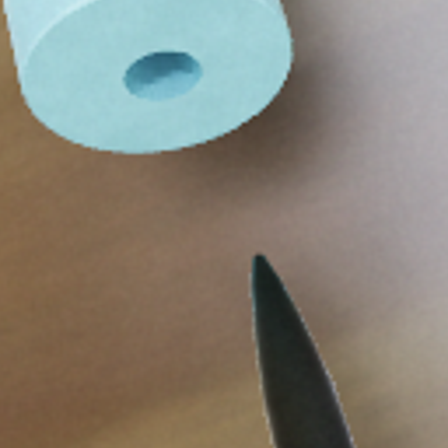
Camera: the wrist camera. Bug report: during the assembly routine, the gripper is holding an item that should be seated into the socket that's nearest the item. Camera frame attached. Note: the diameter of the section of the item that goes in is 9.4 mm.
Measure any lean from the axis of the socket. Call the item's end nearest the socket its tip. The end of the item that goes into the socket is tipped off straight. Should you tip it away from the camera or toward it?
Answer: toward

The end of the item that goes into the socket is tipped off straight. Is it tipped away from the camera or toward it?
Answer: away

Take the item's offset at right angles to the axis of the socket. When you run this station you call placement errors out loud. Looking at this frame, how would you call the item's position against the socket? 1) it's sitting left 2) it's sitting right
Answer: 2

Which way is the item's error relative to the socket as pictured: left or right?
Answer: Right

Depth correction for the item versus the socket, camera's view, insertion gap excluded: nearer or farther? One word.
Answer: nearer

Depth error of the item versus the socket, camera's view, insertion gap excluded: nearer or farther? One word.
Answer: farther
